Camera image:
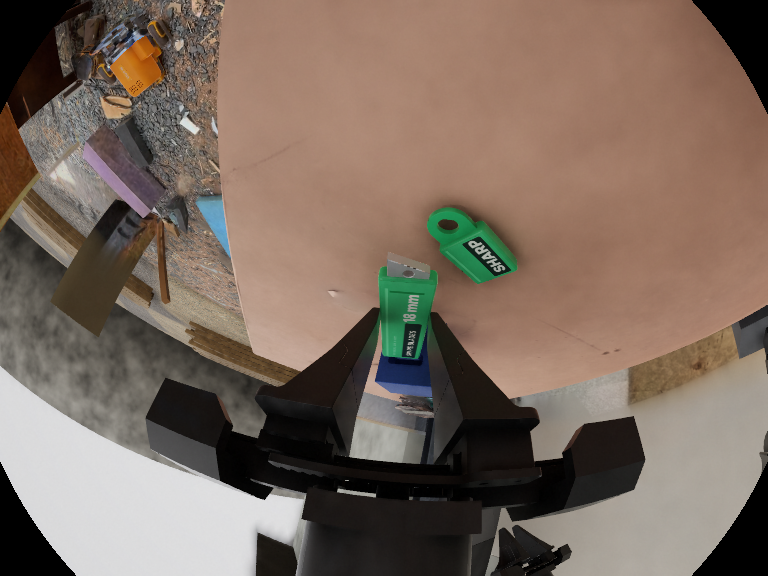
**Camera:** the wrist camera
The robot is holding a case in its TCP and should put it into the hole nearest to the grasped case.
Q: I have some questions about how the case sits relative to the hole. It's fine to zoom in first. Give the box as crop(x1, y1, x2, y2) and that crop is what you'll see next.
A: crop(270, 230, 460, 420)
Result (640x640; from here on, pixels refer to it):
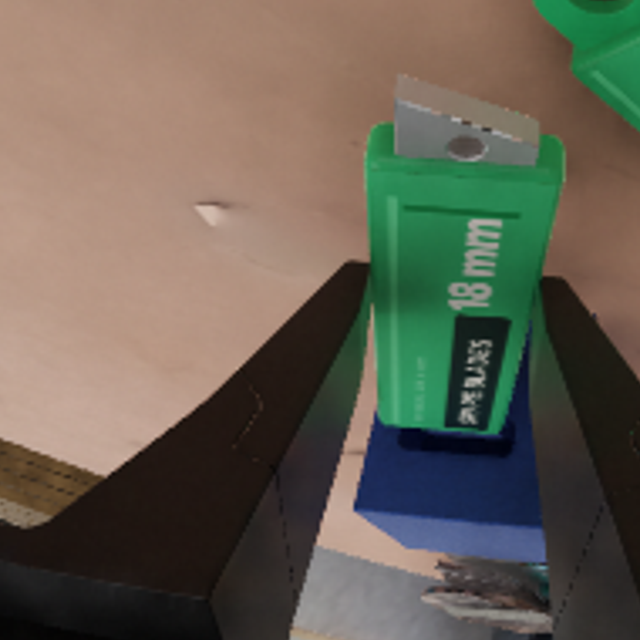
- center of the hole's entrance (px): [456, 434]
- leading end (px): [441, 414]
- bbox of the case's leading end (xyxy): [380, 393, 502, 435]
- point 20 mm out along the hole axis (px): [426, 400]
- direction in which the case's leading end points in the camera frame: [0.02, 0.56, 0.82]
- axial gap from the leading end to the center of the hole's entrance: 11 mm
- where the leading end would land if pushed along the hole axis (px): [457, 432]
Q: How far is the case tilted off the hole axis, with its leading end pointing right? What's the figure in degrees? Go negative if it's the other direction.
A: -20
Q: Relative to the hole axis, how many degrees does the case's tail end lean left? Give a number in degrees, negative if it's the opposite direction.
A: -20
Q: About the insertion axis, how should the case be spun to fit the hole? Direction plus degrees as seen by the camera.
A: CW 7°
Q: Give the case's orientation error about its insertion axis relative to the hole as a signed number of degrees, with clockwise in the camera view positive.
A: -7°
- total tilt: 20°
